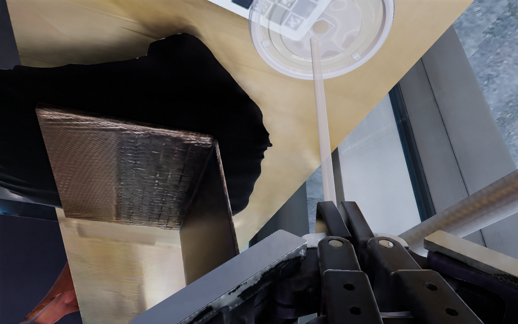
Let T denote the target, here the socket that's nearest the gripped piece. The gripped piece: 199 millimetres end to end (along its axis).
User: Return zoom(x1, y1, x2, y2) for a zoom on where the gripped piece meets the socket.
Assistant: zoom(260, 0, 360, 100)
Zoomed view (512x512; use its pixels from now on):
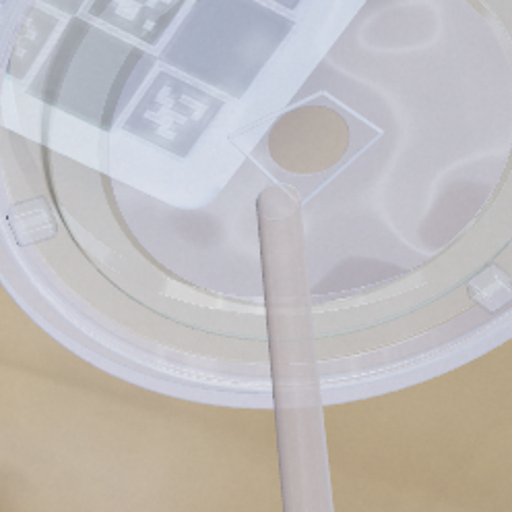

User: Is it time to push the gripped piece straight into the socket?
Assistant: Not yet. Move the gripped piece 3.8 mm right and 4.4 mm to the far side. Then slide it straight in.

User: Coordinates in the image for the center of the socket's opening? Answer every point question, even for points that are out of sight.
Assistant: [300, 150]

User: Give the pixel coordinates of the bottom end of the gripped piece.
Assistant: [277, 201]

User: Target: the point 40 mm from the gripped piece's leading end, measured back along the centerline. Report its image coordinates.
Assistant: [298, 416]

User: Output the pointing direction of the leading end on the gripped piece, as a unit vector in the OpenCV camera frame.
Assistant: [0.02, -0.84, 0.55]

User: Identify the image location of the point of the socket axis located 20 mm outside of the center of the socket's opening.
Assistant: [313, 246]

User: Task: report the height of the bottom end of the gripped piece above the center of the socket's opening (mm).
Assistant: 15.1 mm

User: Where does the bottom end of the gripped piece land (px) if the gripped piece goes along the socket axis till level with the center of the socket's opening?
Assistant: [269, 129]

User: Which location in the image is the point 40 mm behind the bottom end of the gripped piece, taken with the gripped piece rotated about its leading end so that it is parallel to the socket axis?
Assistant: [304, 416]

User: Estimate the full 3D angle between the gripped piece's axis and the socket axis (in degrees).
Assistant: 1°
